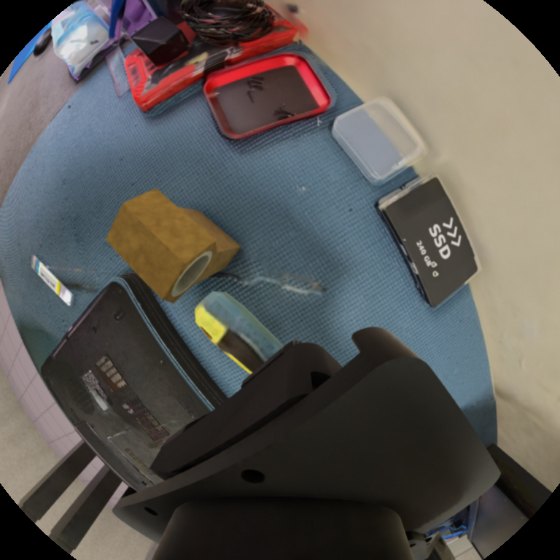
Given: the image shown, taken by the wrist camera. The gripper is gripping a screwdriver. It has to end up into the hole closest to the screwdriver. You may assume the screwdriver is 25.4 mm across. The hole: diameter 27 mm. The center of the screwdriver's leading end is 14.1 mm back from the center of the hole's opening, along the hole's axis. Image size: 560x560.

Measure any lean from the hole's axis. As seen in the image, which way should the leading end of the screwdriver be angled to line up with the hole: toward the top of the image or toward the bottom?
bottom
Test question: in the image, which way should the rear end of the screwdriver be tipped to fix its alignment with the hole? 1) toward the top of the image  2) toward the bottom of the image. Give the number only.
1
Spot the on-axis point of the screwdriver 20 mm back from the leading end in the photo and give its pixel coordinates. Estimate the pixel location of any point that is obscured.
(230, 326)
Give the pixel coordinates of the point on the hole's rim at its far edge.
(196, 278)
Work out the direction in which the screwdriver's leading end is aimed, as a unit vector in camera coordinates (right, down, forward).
[-0.72, -0.69, -0.04]
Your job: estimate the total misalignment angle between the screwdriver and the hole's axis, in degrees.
3.8 deg
